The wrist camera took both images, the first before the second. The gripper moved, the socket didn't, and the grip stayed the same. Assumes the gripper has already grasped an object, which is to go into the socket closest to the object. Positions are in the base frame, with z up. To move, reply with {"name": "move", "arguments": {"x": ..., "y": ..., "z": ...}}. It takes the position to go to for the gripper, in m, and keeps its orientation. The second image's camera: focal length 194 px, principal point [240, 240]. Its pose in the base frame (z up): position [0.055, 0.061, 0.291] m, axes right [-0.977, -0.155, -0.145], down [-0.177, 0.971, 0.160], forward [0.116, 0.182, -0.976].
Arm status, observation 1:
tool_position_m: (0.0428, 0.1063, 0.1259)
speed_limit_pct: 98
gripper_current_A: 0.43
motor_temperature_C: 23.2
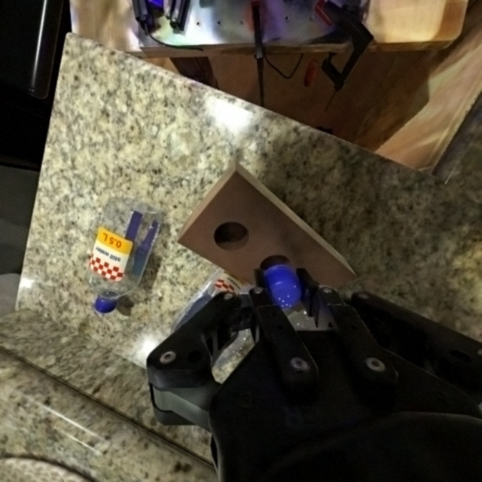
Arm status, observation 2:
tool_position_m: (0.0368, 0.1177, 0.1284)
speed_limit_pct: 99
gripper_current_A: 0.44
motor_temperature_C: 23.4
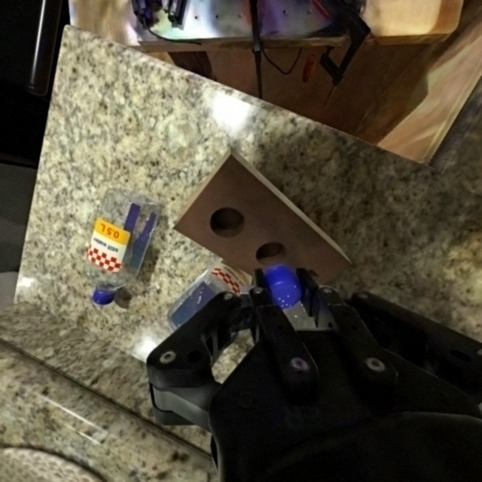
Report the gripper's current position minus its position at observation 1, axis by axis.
(-0.0060, 0.0114, 0.0025)

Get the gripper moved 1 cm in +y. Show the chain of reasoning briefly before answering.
Now at (0.0368, 0.1177, 0.1284)
Move by (0.0000, 0.0100, 0.0000)
x: 0.0368 + 0.0000 = 0.0368
y: 0.1177 + 0.0100 = 0.1277
z: 0.1284 + 0.0000 = 0.1284
So: {"name": "move", "arguments": {"x": 0.0368, "y": 0.1277, "z": 0.1284}}
